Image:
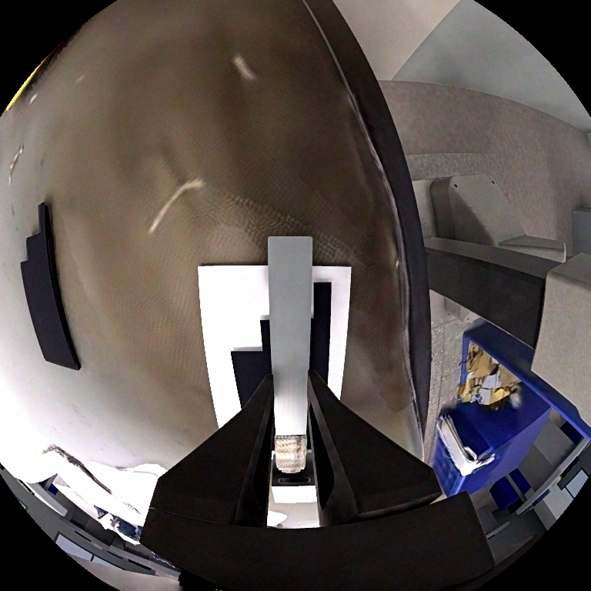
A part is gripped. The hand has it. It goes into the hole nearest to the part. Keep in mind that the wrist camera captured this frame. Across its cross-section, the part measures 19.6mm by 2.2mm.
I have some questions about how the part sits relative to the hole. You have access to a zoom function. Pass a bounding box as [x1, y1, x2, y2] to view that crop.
[230, 410, 340, 520]
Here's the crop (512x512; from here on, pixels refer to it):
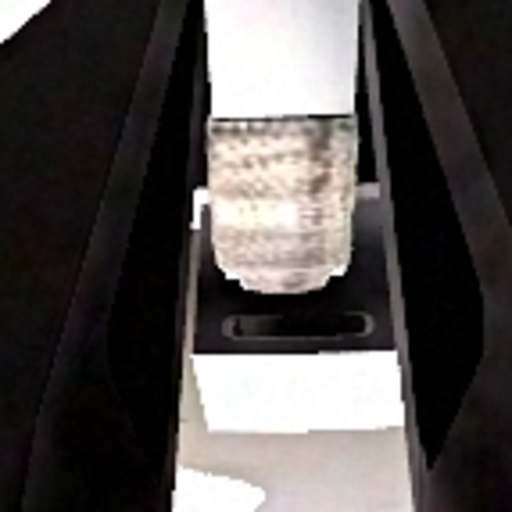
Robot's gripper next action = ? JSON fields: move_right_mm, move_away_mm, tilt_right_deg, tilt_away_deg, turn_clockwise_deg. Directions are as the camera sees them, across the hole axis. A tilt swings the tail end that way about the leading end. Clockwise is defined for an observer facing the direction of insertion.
{"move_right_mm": 1.8, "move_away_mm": 1.7, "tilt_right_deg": -2, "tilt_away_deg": 0, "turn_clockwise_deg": 2}
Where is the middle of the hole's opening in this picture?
(298, 326)
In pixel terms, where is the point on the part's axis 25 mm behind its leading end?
(282, 198)
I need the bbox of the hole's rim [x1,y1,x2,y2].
[229, 314, 366, 337]
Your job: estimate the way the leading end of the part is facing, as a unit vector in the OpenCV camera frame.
[-0.01, 0.96, 0.29]
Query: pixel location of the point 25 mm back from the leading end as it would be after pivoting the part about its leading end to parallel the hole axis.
(277, 197)
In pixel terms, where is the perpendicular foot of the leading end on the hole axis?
(295, 278)
